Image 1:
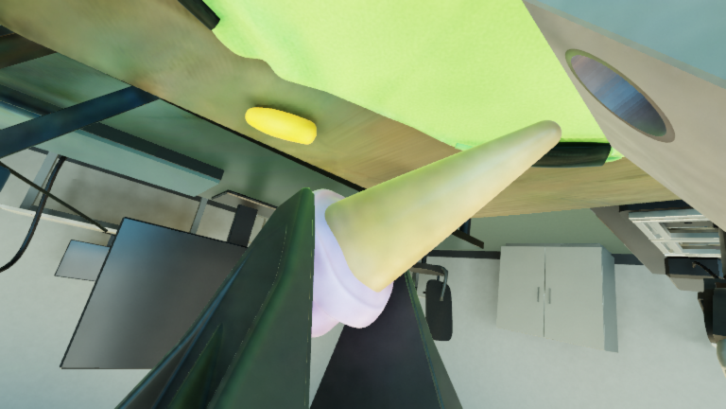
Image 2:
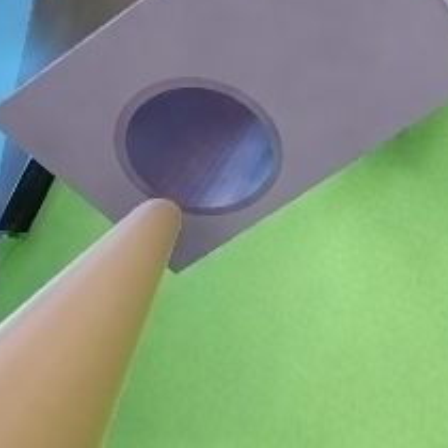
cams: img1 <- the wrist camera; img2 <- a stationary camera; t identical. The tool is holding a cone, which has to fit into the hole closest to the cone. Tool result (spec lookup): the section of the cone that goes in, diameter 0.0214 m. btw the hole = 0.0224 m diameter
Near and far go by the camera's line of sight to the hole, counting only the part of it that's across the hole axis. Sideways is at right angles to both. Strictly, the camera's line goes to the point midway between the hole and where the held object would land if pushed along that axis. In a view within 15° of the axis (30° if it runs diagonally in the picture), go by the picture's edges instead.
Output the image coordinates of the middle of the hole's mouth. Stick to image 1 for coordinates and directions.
(614, 95)
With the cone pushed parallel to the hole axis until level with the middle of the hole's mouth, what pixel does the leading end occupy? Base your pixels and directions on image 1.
(606, 87)
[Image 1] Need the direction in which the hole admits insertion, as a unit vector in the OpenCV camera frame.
[0.63, -0.63, -0.45]
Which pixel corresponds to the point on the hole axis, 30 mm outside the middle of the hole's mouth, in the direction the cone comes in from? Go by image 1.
(490, 194)
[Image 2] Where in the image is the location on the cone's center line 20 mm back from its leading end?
(52, 368)
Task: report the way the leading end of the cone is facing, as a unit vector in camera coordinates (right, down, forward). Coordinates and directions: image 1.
[0.77, -0.50, -0.40]
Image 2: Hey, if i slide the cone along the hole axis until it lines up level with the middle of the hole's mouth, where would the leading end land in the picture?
(200, 162)
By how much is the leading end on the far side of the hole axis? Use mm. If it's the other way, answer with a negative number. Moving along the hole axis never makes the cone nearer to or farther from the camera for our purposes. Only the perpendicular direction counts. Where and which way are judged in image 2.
1.9
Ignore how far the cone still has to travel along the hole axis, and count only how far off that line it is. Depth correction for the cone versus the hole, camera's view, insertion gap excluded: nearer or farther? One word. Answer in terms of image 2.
nearer
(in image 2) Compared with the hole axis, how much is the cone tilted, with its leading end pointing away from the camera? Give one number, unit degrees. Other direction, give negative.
-11
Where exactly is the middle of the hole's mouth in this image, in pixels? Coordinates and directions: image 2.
(200, 150)
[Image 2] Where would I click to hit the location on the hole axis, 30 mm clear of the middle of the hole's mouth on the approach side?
(59, 327)
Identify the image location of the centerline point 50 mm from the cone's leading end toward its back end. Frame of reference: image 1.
(375, 234)
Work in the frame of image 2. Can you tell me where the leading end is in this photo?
(168, 204)
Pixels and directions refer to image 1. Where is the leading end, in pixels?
(559, 126)
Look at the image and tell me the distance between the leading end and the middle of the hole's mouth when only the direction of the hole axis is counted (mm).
10.1 mm
